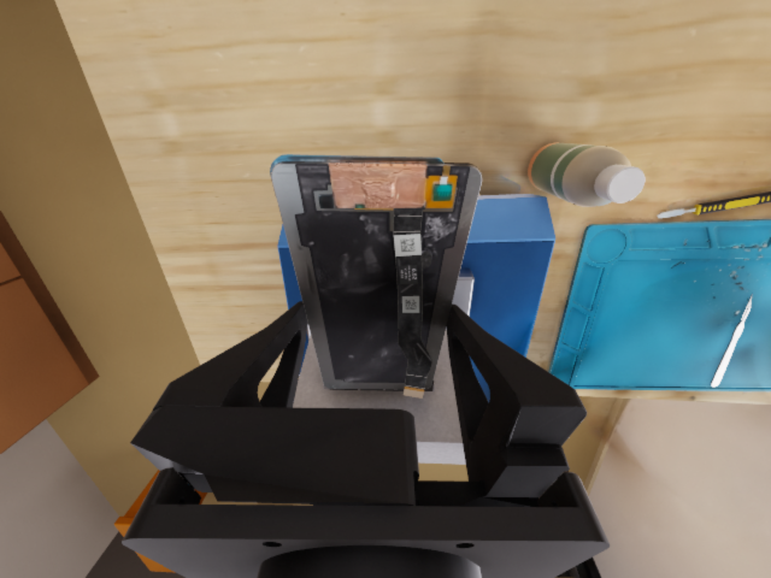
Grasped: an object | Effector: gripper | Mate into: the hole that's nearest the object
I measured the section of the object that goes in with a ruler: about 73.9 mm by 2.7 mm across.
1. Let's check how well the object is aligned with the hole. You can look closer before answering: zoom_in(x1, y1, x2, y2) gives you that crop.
zoom_in(170, 120, 560, 510)
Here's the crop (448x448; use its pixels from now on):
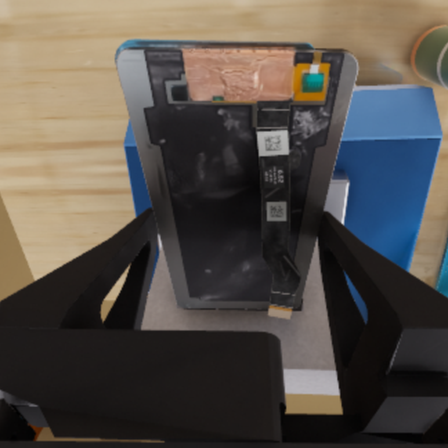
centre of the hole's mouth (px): x=239, y=303
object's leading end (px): x=238, y=307
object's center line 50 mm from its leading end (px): x=238, y=259
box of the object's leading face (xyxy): [181, 304, 295, 309]
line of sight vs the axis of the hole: 28.5°
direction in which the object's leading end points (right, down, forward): [-0.02, 0.71, 0.70]
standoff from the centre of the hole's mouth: 4.7 mm
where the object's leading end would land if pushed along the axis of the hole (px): x=238, y=310
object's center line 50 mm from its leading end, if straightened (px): x=231, y=259
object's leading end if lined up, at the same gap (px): x=238, y=300
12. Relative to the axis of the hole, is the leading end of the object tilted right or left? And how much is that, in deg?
left, 4.2°
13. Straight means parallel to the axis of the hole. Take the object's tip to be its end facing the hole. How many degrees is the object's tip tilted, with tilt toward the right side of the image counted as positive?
-4.2°
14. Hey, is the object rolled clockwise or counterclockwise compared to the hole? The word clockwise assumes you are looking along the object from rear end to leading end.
counterclockwise
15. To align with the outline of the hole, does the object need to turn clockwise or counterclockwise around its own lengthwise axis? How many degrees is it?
clockwise, 2.5°
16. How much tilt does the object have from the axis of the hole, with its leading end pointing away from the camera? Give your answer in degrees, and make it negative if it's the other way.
0.7
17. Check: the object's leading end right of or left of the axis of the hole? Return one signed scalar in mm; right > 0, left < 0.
-0.8
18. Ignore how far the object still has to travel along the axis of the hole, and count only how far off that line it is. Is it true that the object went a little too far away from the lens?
No
